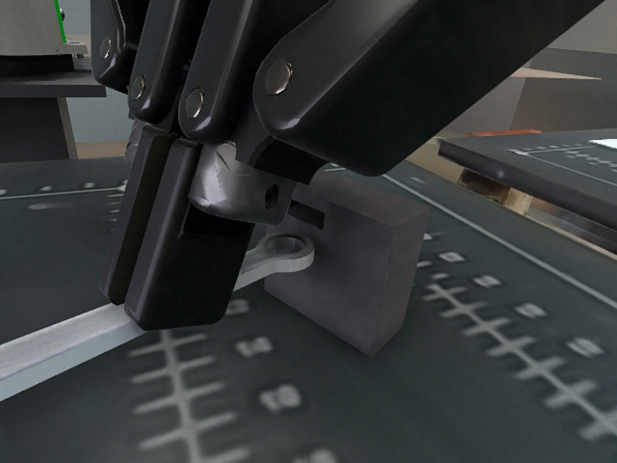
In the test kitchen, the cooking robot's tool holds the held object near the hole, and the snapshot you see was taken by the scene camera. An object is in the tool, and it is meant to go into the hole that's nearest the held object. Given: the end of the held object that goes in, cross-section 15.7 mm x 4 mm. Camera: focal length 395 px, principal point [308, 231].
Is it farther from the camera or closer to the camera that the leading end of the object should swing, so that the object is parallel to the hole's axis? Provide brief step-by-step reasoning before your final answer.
If it were straight, the object would be seen about 47° from end-on
It's seen about 50° from end-on
Its back end leans 50 - 47 = 3° farther from the camera, so its leading end points closer to the camera
Final answer: farther

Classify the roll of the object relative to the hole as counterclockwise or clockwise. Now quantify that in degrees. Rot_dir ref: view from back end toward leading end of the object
counterclockwise, 1°

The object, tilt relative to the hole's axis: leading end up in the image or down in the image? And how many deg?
down, 3°

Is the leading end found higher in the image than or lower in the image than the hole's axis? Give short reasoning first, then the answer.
Leading end at [306, 243], hole at [301, 212]
Gap along the axis ≈ 1.8 mm
Pushed straight in, it lands at [310, 241]
Its miss has a component of 30.0 px down in the image
Scale that way ≈ 3.31 px/mm
Offset = 30.0 / 3.31 = 9.1 mm
Final answer: lower

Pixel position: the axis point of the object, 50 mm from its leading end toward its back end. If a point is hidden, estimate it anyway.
[144, 311]

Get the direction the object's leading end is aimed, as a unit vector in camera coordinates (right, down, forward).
[0.70, -0.28, 0.66]

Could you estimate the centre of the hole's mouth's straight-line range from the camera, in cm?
11.9 cm

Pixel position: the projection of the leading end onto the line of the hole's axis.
[297, 213]

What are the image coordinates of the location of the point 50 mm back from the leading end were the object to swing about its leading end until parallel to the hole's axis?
[152, 319]

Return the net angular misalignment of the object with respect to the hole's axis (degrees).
4°
